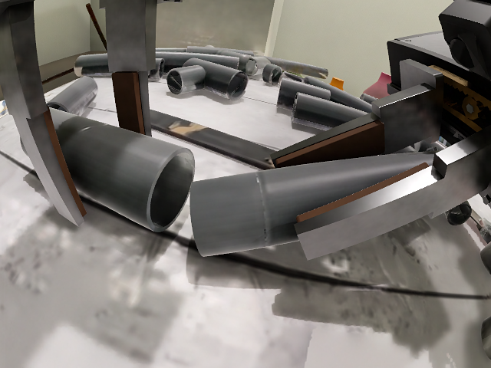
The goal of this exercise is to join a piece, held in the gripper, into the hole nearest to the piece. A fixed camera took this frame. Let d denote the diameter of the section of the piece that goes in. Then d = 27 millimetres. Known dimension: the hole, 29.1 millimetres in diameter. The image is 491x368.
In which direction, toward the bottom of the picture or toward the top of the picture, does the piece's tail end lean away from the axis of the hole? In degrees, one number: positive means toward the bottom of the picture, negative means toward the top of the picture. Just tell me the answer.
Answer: -29

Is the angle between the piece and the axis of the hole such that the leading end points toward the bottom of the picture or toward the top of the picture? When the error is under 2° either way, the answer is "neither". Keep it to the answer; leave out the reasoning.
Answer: Down

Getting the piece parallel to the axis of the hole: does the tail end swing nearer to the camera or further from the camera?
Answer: Nearer

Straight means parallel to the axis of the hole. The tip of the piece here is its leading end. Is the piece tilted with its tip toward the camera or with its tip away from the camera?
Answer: It's tilted 4° with its tip toward the camera.

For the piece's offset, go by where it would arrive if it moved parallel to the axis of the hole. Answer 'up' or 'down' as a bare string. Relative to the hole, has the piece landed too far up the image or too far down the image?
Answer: down

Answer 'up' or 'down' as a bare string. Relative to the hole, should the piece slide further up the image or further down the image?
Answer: up

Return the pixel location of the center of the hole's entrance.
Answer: [172, 190]

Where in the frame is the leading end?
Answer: [199, 218]

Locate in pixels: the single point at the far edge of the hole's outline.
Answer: [185, 197]

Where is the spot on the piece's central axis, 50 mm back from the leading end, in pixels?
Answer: [335, 199]

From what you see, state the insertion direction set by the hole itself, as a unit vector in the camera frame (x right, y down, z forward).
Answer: [-0.93, -0.34, 0.15]

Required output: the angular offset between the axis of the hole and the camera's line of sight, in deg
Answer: 65°

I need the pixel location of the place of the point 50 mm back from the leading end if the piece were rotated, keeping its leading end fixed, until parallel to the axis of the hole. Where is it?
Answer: [332, 267]

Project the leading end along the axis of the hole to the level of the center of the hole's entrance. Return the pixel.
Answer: [167, 205]
